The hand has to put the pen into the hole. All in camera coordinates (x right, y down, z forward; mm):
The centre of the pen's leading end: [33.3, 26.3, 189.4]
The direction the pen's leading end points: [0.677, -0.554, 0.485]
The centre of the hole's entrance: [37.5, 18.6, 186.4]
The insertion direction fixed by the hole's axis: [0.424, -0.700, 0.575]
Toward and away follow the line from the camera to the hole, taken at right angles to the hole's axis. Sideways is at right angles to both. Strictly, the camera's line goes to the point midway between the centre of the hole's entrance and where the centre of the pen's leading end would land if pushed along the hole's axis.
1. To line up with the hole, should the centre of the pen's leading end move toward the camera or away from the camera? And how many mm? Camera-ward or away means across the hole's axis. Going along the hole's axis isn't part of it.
toward, 7.3 mm
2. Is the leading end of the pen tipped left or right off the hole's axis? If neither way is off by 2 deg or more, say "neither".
right
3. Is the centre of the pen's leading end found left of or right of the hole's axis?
left
